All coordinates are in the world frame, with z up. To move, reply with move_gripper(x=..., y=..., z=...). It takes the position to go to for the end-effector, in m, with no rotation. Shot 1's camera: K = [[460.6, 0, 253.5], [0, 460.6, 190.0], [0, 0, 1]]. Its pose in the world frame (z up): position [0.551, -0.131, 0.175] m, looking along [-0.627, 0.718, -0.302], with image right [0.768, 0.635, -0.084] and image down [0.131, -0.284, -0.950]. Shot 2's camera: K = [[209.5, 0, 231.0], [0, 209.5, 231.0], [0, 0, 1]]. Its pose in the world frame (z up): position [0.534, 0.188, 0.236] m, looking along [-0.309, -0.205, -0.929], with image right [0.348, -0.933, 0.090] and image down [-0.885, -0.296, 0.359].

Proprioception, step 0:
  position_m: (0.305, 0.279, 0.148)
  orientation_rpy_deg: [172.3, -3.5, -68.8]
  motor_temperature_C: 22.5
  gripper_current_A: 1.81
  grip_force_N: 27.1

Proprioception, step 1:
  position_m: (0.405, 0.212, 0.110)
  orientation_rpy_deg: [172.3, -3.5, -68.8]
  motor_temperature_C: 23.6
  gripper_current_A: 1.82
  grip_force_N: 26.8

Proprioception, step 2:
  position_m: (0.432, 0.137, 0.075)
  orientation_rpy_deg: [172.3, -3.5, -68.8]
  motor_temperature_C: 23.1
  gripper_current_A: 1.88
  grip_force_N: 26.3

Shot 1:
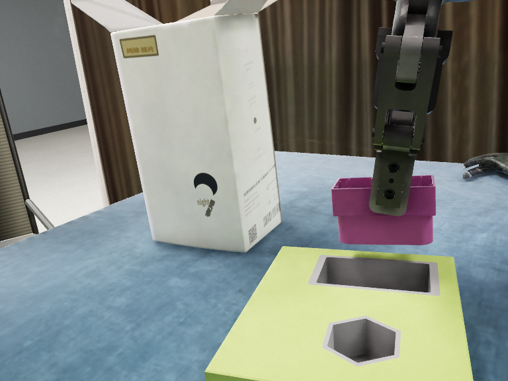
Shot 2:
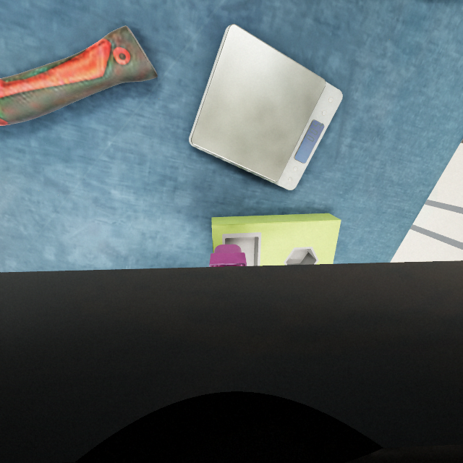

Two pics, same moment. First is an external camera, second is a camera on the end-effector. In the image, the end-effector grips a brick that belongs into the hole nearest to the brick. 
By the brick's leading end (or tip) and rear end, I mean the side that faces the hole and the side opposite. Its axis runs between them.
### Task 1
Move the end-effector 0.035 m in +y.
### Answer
move_gripper(x=0.432, y=0.172, z=0.075)

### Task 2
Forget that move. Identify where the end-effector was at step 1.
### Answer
(0.405, 0.212, 0.110)

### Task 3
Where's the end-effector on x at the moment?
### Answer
0.432

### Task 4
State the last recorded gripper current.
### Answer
1.88 A
